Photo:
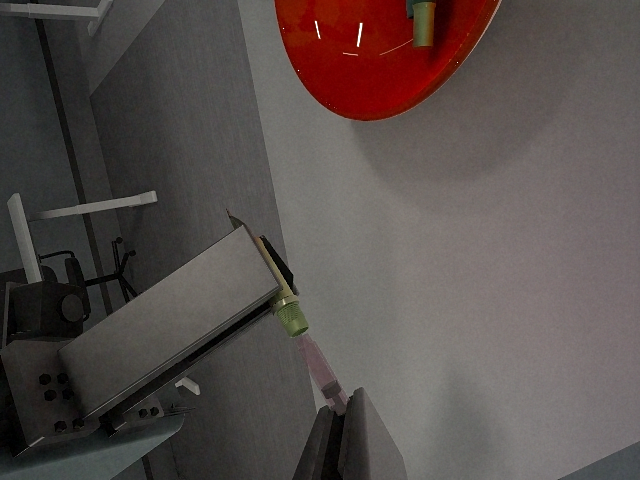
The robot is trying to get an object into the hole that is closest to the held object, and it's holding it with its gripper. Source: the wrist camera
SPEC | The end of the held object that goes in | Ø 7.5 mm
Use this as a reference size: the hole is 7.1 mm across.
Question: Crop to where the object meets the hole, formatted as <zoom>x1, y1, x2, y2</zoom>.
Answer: <zoom>230, 270, 360, 400</zoom>
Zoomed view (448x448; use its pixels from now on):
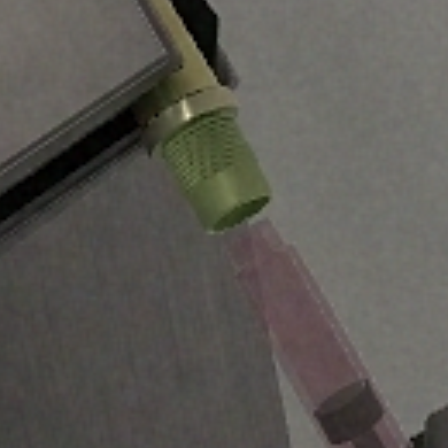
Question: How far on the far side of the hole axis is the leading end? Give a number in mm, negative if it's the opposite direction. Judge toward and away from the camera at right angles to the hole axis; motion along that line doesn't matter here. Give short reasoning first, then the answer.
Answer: Leading end at (247, 231), hole at (241, 214)
Gap along the axis ≈ 3.1 mm
Pushed straight in, it lands at (232, 205)
Its miss has a component of 11.7 px to the near side
Scale that way ≈ 2.15 px/mm
Offset = 11.7 / 2.15 = 5.4 mm
So: -5.4
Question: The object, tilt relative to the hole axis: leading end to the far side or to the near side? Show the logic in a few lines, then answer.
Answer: If it were straight, the object would be seen about 78° from end-on
It's seen about 99° from end-on
Its back end leans 99 - 78 = 21° to the far side, so its leading end points to the near side
So: Near side
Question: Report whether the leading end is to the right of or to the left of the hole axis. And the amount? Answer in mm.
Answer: 0.3 mm left
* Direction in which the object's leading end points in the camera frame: [-0.50, -0.87, 0.01]
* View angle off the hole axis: 77°
